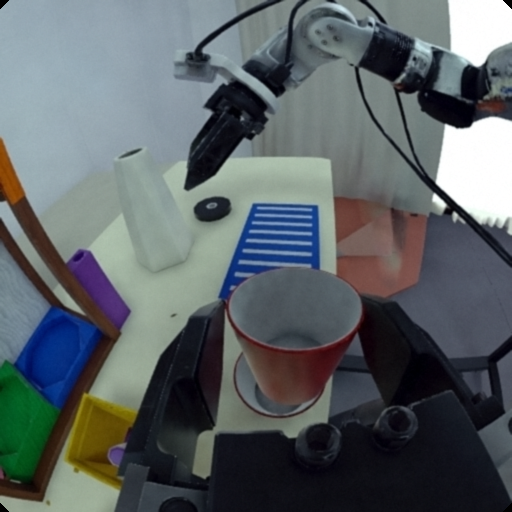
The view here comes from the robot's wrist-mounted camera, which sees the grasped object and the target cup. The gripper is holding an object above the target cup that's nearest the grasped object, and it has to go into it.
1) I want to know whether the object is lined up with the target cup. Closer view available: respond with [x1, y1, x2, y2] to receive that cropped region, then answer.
[160, 280, 360, 480]
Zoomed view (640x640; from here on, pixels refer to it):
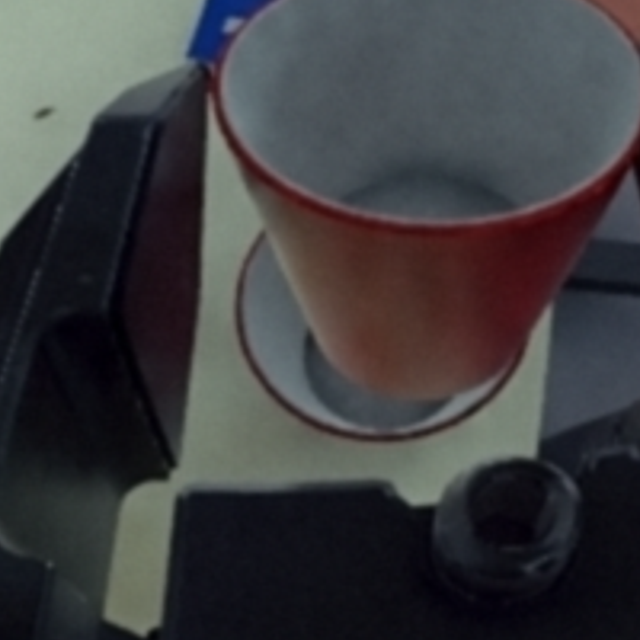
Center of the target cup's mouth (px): [385, 297]
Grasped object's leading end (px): [421, 309]
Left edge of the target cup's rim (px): [244, 290]
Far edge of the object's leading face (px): [421, 229]
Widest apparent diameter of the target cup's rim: 281 px
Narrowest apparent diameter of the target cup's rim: 254 px
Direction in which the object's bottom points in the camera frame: [0.06, 0.90, 0.44]
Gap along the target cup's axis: 0.012 m
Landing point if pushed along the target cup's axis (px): [419, 330]
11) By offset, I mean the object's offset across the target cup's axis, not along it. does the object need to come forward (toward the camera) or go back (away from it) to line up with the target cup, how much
back, 6 mm
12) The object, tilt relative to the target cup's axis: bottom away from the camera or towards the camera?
Towards
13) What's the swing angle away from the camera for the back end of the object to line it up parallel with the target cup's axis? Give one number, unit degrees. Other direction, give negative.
-16
